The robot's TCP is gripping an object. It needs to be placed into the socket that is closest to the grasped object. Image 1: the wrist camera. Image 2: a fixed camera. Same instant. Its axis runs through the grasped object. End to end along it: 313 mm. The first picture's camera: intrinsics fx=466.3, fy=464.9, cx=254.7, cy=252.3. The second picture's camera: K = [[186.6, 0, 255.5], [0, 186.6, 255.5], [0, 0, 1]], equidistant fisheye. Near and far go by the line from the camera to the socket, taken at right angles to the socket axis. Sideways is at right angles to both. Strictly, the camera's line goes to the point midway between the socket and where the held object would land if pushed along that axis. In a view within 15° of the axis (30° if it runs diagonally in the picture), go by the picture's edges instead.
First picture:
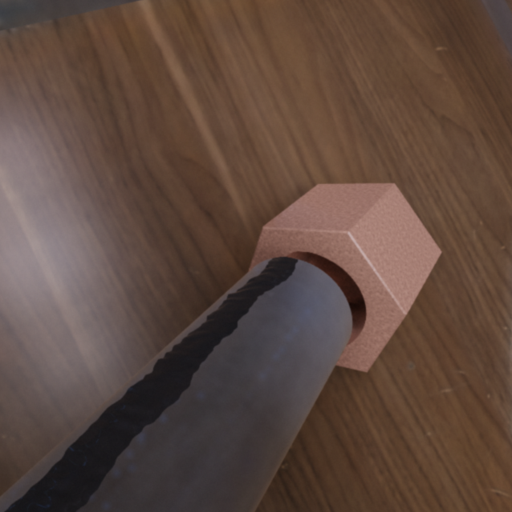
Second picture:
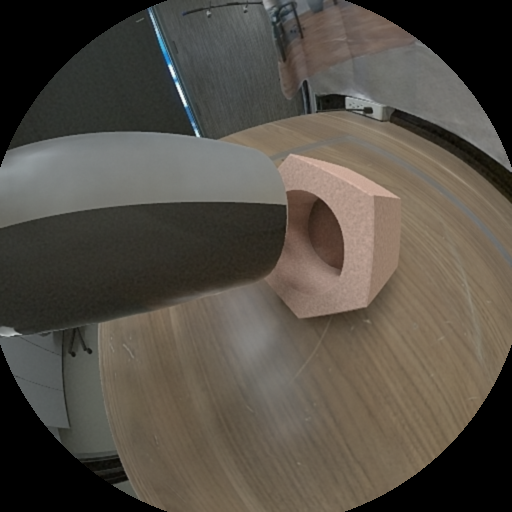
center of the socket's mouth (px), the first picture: [314, 301]
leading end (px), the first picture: [295, 311]
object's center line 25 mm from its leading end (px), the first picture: [265, 348]
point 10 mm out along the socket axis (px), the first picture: [304, 313]
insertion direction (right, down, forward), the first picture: [0.54, -0.44, 0.72]
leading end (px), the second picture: [239, 215]
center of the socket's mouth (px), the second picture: [297, 243]
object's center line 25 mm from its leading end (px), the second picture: [165, 219]
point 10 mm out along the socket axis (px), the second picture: [281, 248]
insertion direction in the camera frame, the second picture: [0.80, -0.23, 0.55]
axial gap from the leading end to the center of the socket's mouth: 27.8 mm
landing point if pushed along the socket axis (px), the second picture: [294, 209]
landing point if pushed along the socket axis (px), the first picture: [326, 276]
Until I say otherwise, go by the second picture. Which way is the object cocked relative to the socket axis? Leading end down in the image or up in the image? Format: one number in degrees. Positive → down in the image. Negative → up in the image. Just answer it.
5
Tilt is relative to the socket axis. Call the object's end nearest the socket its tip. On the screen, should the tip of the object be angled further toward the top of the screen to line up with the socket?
Yes
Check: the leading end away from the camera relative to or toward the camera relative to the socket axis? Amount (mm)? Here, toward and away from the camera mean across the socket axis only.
2.8 mm toward
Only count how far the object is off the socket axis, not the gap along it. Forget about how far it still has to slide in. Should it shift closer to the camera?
No
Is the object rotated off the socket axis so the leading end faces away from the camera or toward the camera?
away
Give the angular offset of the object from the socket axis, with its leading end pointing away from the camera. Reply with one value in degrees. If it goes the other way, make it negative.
4
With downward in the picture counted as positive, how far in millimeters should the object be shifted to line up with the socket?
+15.2 mm
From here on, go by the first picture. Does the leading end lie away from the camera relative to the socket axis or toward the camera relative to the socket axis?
toward
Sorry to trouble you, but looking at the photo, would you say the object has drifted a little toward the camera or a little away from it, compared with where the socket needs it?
toward
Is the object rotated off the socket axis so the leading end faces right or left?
left
